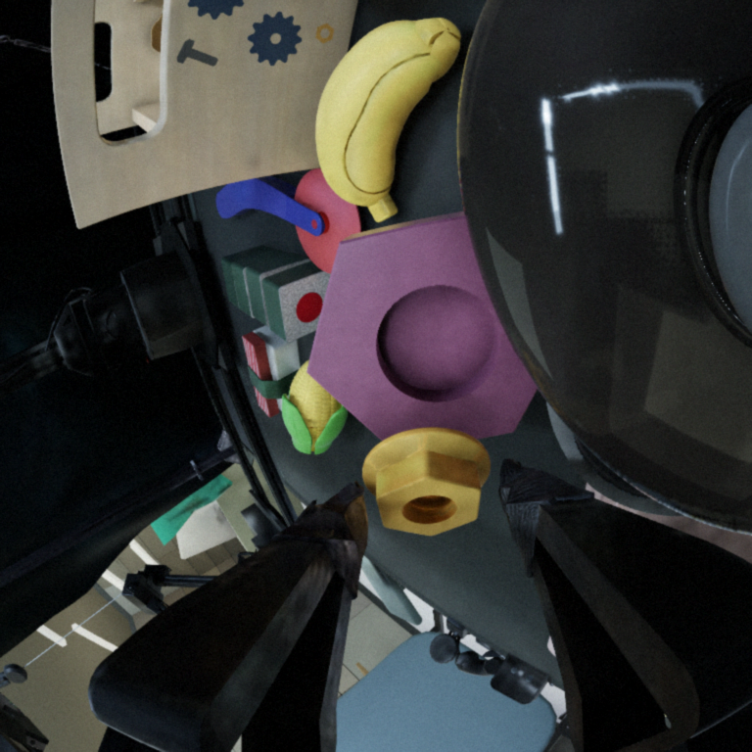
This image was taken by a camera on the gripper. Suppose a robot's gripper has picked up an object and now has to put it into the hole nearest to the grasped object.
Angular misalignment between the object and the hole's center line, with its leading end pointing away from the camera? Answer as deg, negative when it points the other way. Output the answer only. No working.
-12
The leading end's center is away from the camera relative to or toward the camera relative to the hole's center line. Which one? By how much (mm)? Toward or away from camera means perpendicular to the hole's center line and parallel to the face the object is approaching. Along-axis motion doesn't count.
away, 25 mm
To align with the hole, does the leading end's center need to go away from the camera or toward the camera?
toward
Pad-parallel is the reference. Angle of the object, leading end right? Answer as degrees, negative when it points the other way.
0
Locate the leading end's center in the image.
(426, 470)
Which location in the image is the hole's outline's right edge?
(500, 338)
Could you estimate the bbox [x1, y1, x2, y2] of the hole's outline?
[376, 285, 500, 402]
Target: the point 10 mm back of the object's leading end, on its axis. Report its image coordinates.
(429, 501)
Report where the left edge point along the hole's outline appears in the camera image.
(377, 356)
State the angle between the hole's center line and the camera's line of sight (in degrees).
23 degrees
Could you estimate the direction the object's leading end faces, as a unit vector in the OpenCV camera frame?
[0.03, -0.61, 0.79]
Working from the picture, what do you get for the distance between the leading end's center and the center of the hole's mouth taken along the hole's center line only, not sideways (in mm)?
23 mm
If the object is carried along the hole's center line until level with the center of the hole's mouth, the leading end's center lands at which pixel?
(423, 424)
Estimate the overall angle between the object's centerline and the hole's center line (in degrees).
12 degrees
